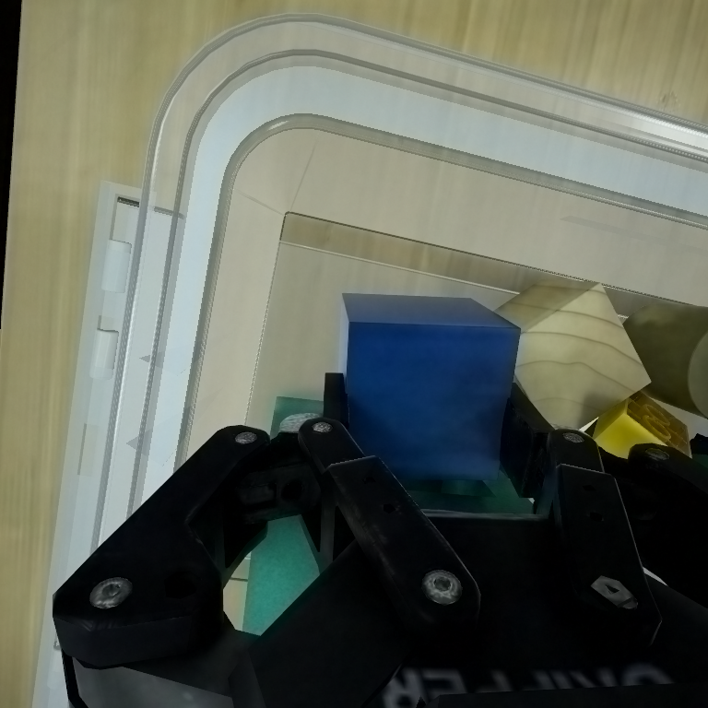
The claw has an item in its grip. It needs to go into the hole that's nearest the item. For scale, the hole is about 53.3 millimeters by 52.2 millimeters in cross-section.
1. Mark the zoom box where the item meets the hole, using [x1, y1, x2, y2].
[270, 250, 590, 570]
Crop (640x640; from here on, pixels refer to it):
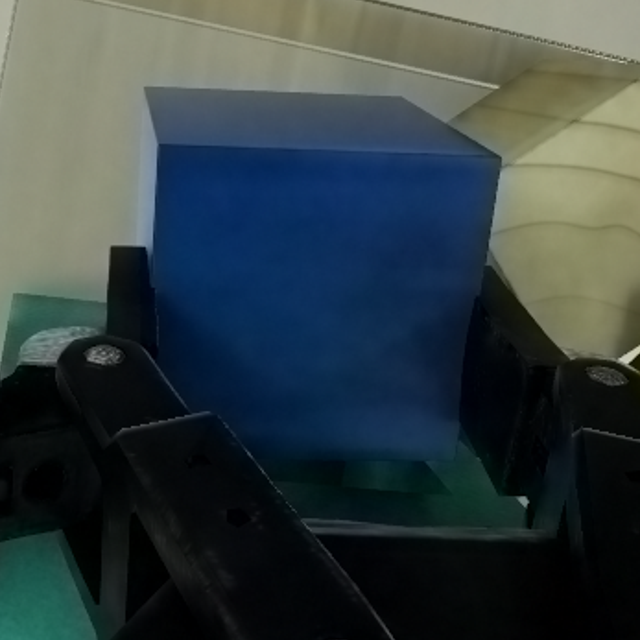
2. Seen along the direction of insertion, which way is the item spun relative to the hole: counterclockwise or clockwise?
It's spun clockwise.
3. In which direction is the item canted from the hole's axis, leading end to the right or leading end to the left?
Right
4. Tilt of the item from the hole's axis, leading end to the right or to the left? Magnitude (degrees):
4° right
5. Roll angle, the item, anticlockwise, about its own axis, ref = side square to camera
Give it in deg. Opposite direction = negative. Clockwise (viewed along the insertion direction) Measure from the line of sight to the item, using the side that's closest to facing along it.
+12
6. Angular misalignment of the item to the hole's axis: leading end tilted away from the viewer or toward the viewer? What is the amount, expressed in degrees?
8° away
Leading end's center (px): (274,388)
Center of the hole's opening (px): (266,420)
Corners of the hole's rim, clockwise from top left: (119,360), (359,384), (454,496), (138,469)
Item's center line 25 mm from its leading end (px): (285,263)
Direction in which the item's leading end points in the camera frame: [-0.05, 0.96, 0.29]
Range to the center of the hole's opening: 18.9 cm
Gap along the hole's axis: 6.6 mm
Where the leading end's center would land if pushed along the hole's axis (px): (268,421)
